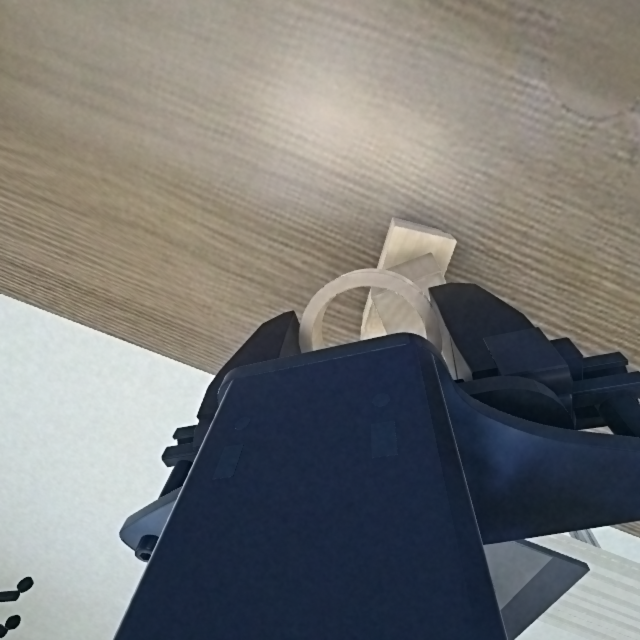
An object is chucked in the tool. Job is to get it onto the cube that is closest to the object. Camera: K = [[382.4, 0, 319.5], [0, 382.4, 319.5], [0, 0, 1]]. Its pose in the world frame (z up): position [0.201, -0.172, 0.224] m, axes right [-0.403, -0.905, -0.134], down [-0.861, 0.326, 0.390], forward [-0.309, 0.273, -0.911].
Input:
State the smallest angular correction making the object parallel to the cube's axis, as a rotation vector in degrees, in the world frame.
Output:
[-1, -12, 0]

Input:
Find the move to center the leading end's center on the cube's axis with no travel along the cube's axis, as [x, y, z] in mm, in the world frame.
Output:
[-12.9, -14.4, 0.0]

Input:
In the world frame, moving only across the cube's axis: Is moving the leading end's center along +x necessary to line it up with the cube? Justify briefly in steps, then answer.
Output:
Move right ≈ 17.0 mm, along [-0.23, -0.97, 0.00]
Move farther from the camera ≈ 9.2 mm, along [-0.97, 0.23, 0.00]
x: 17.0 × -0.23 + 9.2 × -0.97 = -12.8 mm
So: No

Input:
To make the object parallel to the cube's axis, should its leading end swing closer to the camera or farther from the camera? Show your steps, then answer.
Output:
If it were straight, the object would be seen about 25° from end-on
It's seen about 13° from end-on
Its back end leans 25 - 13 = 12° closer to the camera, so its leading end points farther from the camera
So: Closer

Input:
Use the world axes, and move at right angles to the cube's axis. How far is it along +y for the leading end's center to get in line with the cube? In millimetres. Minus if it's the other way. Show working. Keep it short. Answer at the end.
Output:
Move right ≈ 17.0 mm, along [-0.23, -0.97, 0.00]
Move farther from the camera ≈ 9.2 mm, along [-0.97, 0.23, 0.00]
y: 17.0 × -0.97 + 9.2 × 0.23 = -14.4 mm
So: -14.4

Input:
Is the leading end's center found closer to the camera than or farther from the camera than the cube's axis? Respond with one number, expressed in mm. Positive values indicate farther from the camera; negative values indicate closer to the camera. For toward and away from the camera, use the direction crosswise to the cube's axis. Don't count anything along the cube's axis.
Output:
-9.2

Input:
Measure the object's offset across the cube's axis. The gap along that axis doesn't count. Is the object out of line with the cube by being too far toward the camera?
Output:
Yes

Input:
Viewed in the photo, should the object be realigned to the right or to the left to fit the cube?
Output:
Right

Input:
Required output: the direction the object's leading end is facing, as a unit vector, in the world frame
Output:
[-0.21, 0.02, -0.98]
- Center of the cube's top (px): [417, 314]
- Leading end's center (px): [371, 331]
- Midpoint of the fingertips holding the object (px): [368, 327]
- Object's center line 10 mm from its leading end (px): [369, 338]
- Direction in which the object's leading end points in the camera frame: [0.20, -0.19, 0.96]
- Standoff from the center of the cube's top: 31.2 mm
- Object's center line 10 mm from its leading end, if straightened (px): [370, 344]
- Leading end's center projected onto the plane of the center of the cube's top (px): [372, 298]
